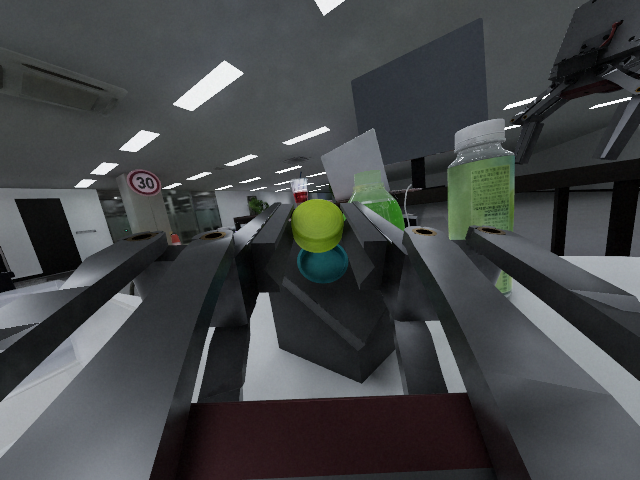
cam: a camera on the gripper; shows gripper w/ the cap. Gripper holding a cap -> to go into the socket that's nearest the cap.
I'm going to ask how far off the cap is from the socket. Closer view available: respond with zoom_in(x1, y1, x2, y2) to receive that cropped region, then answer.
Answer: zoom_in(280, 180, 380, 280)
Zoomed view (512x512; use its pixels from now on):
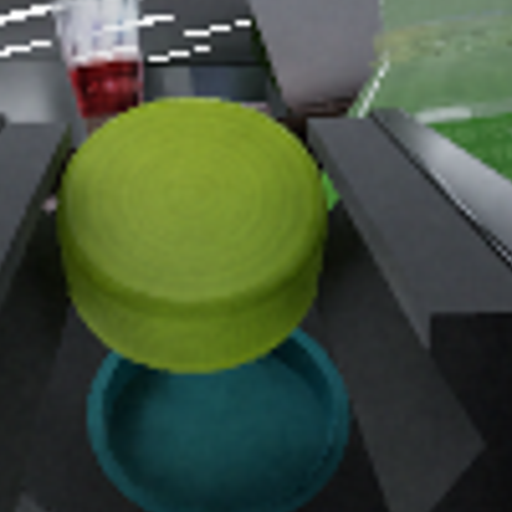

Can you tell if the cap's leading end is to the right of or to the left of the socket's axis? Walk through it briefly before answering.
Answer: Leading end at (192, 258), socket at (218, 407)
Gap along the axis ≈ 31.1 mm
Pushed straight in, it lands at (193, 398)
Its miss has a component of 25.8 px left
Scale that way ≈ 6.89 px/mm
Offset = 25.8 / 6.89 = 3.7 mm
Answer: Left

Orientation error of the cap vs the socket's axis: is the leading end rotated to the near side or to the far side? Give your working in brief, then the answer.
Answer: Leading end at (192, 258)
10 mm back along its center line: (192, 210)
If it were straight, that would be at (192, 200)
The difference has a component of 9.1 px to the near side
At about 6.52 px/mm, that's 9.1 / 6.52 = 1.4 mm
Its tail end leans asin(1.4 / 10) = 8° that way, so its leading end points to the far side
Answer: Far side
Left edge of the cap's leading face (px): (65, 256)
